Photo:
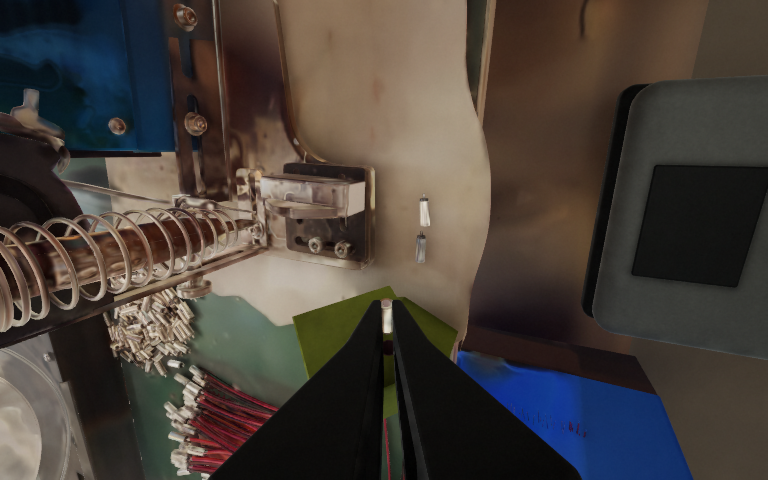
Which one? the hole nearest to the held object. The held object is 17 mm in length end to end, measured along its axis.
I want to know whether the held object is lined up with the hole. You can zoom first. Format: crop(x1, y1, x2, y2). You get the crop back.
crop(340, 290, 440, 390)
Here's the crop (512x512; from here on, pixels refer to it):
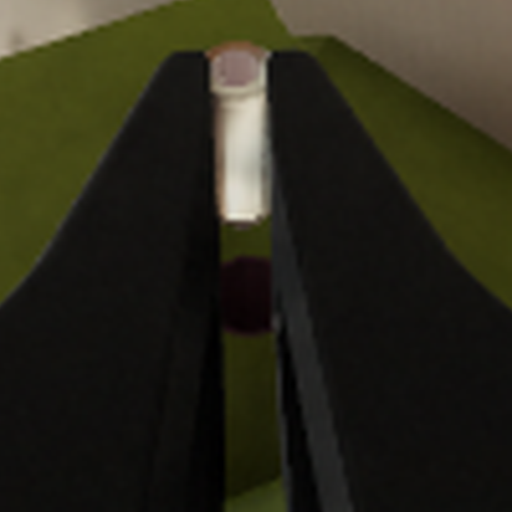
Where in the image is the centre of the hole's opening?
(249, 295)
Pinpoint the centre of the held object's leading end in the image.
(242, 224)
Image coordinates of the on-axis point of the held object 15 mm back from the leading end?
(236, 85)
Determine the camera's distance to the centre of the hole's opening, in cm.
13.5 cm
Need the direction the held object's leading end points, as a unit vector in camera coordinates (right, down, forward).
[0.04, 0.78, 0.63]
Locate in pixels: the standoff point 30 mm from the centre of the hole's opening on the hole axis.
(237, 13)
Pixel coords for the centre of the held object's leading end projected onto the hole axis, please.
(245, 203)
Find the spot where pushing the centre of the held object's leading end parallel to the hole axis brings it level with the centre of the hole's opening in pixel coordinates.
(246, 316)
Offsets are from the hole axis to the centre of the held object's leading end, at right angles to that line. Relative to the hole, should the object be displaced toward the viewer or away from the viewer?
Away from the viewer
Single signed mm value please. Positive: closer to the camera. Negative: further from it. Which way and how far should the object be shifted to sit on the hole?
-2
